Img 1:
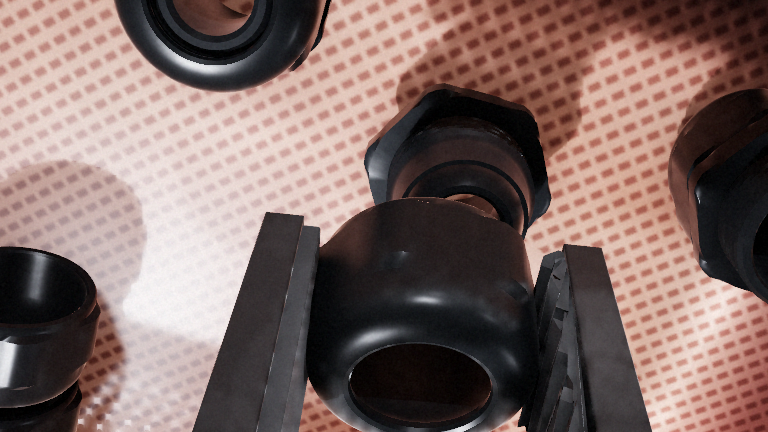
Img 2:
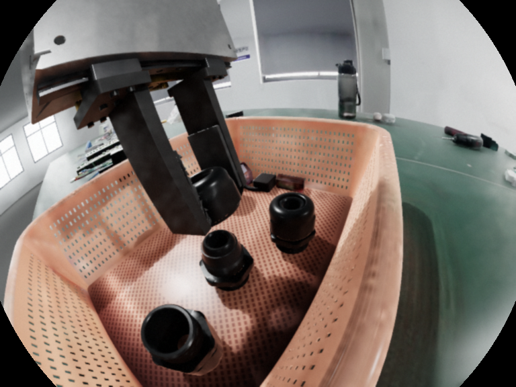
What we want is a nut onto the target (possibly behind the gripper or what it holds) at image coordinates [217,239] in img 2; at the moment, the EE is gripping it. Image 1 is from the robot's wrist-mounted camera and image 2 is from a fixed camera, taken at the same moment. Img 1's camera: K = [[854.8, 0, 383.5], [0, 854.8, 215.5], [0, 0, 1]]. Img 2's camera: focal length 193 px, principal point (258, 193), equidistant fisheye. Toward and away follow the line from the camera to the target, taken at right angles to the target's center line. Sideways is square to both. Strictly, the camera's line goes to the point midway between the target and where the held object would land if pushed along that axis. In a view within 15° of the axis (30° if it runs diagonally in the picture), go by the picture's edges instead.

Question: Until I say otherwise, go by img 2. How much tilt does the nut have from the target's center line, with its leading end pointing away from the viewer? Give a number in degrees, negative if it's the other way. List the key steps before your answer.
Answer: If it were straight, the nut would be seen about 56° from end-on
It's seen about 67° from end-on
Its tail end leans 67 - 56 = 11° away from the viewer, so its leading end points toward the viewer
So: -11

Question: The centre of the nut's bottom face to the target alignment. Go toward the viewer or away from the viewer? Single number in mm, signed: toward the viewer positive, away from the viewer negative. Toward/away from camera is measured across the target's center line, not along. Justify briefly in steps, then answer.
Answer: Img 2: leading end at (215, 211), target at (217, 239)
Img 1: leading end at (424, 274), target at (463, 230)
Let g be the gap along the axis, d the offset away from img 2's camera, and s the offset to the right in img 2
s ≈ 4.5 mm
In img 2 it looks 17.9 mm out along the axis: 0.74 g + 0.67 d - 0.02 s = 17.9
In img 1 it looks -7.8 mm across the axis (right is positive): -0.88 d - 0.47 s = -7.8
Solving: g = 18.5 mm, d = 6.5 mm
So: 6.5

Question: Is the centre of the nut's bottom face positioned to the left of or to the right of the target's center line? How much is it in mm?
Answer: 4.5 mm right

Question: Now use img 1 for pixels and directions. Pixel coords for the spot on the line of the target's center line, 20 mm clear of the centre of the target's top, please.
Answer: (468, 279)

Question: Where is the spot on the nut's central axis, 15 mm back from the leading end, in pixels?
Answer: (422, 337)

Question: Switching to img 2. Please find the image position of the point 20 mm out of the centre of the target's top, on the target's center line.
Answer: (209, 217)

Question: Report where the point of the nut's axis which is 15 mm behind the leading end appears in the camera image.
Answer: (204, 193)

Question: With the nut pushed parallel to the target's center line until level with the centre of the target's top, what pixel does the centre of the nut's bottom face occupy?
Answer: (221, 231)

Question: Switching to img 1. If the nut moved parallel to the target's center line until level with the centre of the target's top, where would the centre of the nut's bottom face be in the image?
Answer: (424, 230)
